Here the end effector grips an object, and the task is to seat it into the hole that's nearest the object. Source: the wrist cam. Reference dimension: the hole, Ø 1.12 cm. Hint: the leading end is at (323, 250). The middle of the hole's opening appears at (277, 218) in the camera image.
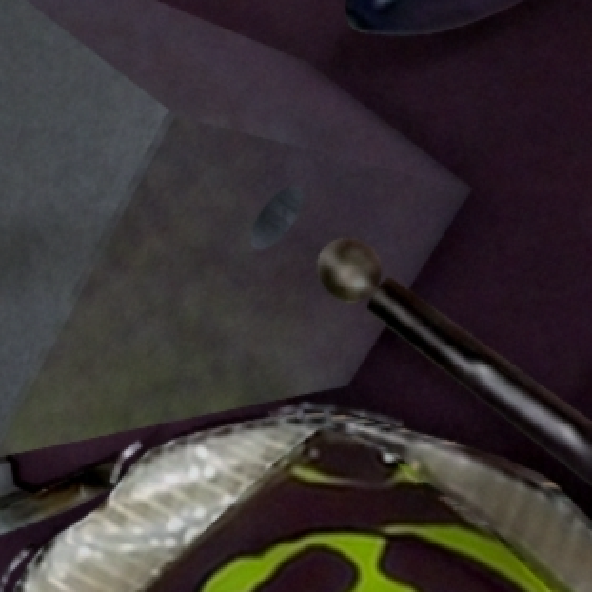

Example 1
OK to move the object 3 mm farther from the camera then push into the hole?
No. That move goes the wrong way. Tilt the object's rear end 12.2 degrees closer to the camera, pivoting on its leading end. Move the object 3 mm closer to the camera. Then push it straight in.
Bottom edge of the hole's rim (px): (254, 249)
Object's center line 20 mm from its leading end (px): (433, 330)
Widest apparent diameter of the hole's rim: 76 px
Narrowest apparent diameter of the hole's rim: 33 px
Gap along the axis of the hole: 7 mm
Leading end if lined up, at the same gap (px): (315, 247)
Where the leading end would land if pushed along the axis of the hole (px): (285, 221)
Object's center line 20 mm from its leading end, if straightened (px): (427, 330)
